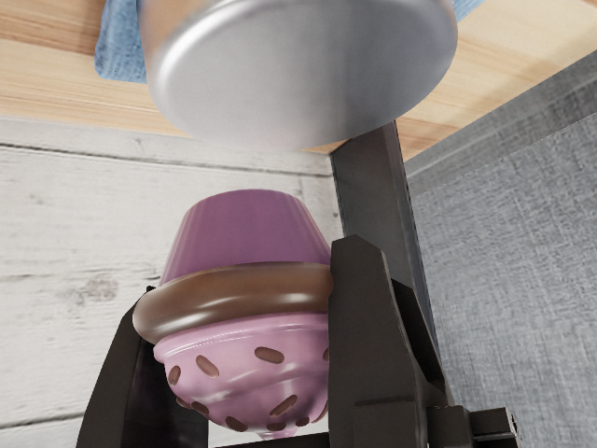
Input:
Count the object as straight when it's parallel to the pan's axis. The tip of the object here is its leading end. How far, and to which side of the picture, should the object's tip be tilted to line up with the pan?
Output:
2° to the left
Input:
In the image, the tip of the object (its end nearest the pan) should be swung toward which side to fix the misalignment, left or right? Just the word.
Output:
left
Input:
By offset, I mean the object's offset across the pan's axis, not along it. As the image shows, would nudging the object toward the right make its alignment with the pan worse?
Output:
No
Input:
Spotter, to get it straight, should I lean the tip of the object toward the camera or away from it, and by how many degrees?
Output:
Toward the camera, 5°
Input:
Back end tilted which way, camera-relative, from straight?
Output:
Toward the camera.
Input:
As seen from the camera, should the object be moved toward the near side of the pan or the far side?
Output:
far
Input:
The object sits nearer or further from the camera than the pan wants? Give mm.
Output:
Nearer, 13.8 mm.
